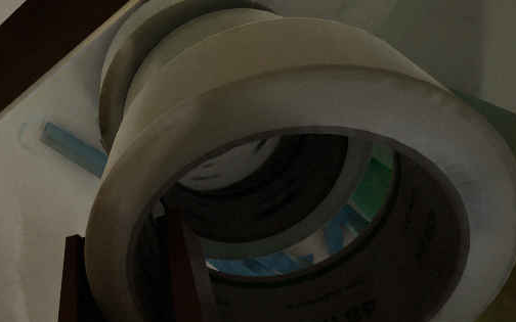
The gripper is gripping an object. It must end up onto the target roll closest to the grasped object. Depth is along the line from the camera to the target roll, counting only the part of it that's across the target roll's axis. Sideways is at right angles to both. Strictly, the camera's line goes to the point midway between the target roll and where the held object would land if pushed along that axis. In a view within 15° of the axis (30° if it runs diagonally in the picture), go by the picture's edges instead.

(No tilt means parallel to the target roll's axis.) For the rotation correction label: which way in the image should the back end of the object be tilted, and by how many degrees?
Right, 8.5°
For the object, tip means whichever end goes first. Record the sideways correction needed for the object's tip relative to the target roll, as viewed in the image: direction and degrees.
Left, 8.5°
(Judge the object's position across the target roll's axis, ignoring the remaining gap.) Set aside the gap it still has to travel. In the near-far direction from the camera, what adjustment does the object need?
Move it farther from the camera.
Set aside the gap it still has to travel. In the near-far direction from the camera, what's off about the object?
It's too near the camera.
